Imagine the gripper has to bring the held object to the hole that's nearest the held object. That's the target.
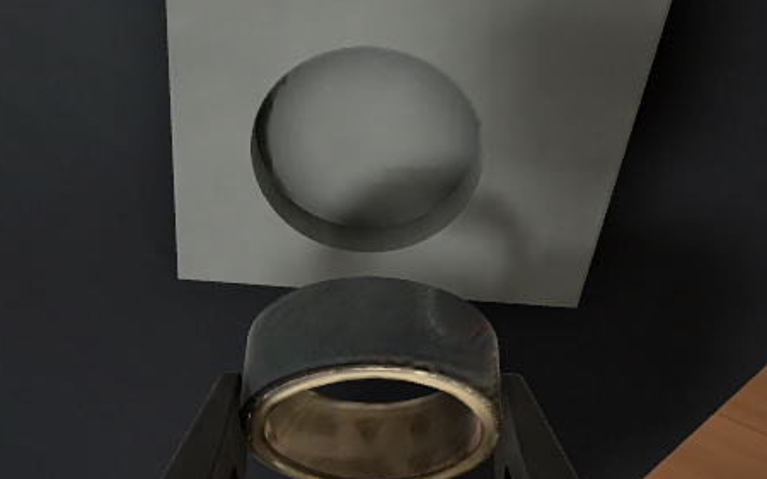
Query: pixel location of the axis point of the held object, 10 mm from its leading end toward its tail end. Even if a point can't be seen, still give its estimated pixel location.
(372, 401)

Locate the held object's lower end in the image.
(373, 353)

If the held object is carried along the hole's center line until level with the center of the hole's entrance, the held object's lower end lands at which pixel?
(370, 229)

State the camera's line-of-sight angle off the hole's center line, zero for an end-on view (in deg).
29

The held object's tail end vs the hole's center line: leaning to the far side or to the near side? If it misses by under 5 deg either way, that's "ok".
far side

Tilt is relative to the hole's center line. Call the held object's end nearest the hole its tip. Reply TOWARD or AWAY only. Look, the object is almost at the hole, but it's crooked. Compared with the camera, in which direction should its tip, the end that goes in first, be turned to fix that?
AWAY

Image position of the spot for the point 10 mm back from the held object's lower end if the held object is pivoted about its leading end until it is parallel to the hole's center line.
(374, 391)

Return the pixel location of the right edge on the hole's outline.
(484, 156)

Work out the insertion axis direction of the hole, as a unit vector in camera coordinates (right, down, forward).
[-0.04, -0.63, 0.77]

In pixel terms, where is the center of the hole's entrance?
(368, 157)

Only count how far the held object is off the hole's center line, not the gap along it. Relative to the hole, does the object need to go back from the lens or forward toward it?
Forward toward the lens, 18 mm.

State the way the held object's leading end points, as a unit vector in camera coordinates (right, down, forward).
[-0.01, -0.81, 0.58]
